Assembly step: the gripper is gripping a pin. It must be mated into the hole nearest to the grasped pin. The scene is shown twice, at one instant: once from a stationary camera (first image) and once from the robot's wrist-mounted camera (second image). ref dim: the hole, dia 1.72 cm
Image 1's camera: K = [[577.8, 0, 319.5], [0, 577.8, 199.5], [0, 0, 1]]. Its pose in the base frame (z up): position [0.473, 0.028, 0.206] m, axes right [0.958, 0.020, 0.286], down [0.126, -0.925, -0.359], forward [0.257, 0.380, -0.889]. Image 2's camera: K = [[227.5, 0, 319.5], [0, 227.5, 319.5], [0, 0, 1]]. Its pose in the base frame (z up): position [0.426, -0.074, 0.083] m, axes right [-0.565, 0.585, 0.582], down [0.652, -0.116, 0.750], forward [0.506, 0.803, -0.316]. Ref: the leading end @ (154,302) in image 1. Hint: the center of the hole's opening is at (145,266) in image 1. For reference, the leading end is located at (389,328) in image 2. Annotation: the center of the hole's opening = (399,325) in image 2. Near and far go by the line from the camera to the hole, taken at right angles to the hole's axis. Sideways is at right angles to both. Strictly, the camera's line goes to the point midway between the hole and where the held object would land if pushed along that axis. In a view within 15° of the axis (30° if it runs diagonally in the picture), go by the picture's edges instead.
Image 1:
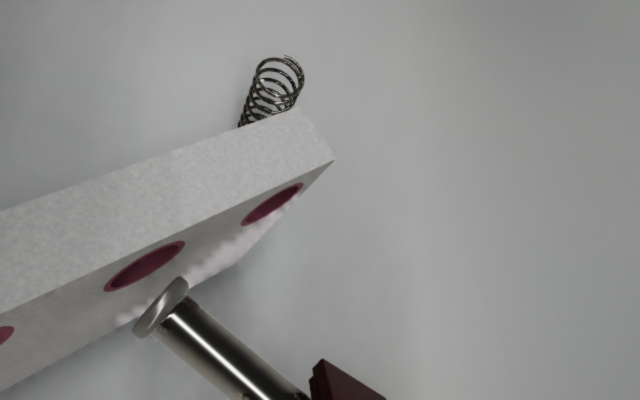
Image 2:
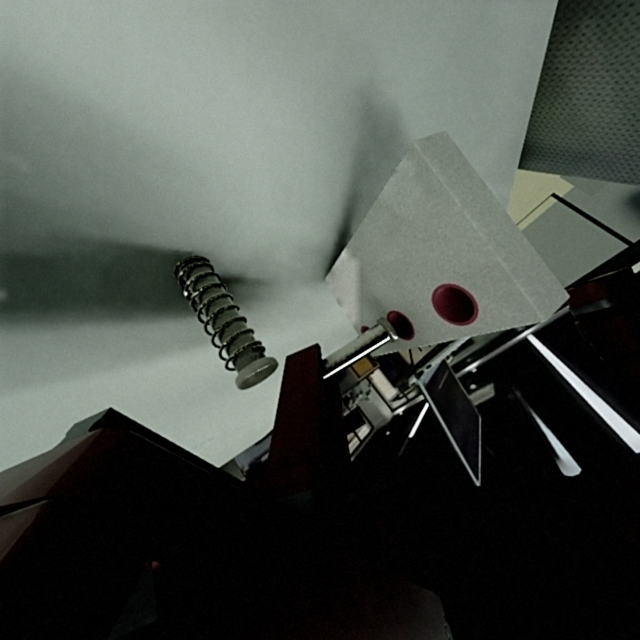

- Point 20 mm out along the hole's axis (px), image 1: (191,340)
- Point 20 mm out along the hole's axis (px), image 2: (375,343)
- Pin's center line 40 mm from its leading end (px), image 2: (331,365)
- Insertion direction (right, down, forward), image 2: [0.81, -0.49, 0.34]
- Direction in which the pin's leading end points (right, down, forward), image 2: [0.84, -0.54, 0.01]
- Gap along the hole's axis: 8.0 mm
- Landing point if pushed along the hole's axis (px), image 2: (399,321)
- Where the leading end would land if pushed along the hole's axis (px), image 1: (136,273)

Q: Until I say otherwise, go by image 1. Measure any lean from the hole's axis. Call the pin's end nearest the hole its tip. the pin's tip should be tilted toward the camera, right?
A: no

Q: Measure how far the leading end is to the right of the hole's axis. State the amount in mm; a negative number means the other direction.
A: -2.6

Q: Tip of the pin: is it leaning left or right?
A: Left.

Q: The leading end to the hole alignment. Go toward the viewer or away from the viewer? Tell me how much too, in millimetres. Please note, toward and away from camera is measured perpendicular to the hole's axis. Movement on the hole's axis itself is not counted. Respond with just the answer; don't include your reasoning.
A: Toward, 1.7 mm

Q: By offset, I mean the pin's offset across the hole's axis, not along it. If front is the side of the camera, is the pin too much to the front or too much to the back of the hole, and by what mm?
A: Too much to the back, 1.7 mm.
